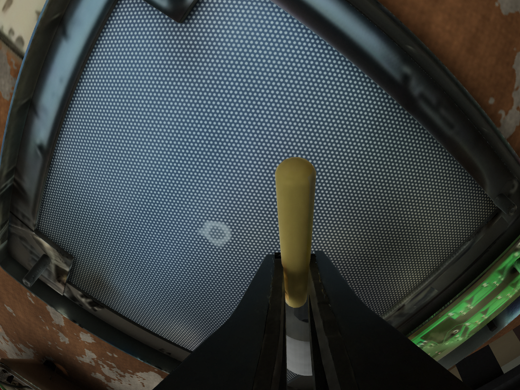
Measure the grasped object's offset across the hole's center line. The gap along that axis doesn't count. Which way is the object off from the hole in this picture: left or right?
left

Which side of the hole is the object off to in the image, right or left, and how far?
Left, 4.8 mm

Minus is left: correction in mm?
4.8 mm

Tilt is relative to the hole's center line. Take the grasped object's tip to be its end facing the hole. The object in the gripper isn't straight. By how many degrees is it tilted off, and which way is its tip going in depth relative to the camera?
8°, tip away from the camera

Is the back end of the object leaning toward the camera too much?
Yes
